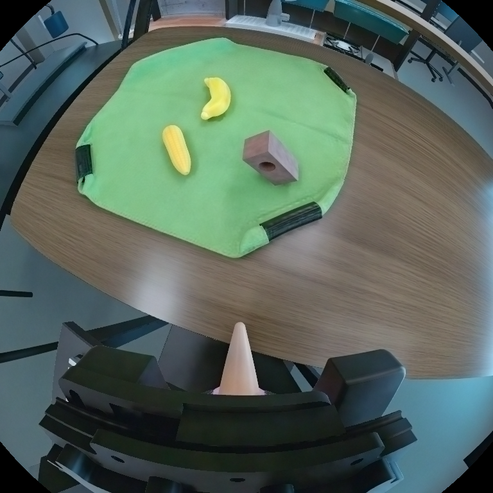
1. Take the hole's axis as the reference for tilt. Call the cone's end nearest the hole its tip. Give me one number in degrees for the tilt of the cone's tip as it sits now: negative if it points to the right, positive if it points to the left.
+4.1°
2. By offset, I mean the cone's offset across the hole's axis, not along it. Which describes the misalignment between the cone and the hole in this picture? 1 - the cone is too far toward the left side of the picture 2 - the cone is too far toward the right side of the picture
1
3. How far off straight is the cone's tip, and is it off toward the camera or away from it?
6.0°, toward the camera
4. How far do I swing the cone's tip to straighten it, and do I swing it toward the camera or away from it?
6.0°, away from the camera
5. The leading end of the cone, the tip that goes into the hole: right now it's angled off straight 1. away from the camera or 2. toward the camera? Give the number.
2
